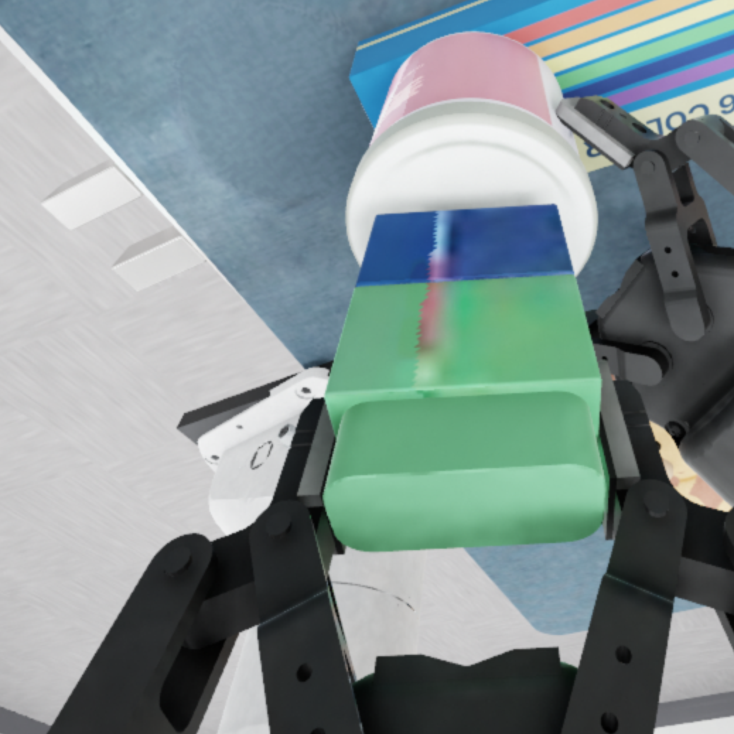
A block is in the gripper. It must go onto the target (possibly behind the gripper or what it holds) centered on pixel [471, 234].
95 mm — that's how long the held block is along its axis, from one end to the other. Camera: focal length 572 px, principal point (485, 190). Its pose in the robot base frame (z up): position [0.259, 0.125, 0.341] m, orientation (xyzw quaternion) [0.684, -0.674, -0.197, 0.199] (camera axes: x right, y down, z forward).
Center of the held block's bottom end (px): (472, 280)
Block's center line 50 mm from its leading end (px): (471, 390)
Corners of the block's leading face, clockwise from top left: (374, 213), (557, 202), (556, 338), (398, 347)
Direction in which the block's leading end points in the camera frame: [-0.02, -0.49, 0.87]
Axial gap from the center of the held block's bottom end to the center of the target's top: 15.5 mm
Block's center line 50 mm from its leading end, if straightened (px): (468, 397)
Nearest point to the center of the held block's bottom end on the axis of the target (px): (470, 260)
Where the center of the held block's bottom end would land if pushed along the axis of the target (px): (473, 253)

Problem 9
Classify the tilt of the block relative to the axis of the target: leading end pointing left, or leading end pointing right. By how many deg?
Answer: Left, 1 degree

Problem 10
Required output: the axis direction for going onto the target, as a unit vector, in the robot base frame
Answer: [0.00, 0.00, -1.00]

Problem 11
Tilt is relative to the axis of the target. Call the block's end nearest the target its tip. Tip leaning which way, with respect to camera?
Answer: Away from the camera.

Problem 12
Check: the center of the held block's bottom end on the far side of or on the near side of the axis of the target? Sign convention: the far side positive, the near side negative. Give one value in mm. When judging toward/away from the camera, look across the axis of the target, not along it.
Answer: 9.1

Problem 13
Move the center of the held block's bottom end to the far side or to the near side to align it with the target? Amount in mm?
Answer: Near side, 9.1 mm

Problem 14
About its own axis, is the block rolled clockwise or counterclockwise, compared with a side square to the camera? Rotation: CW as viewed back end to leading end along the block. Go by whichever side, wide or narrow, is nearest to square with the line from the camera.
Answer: Counterclockwise

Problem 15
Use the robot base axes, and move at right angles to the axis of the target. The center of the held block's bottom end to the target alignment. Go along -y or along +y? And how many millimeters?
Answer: +y, 0.5 mm
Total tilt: 4 degrees
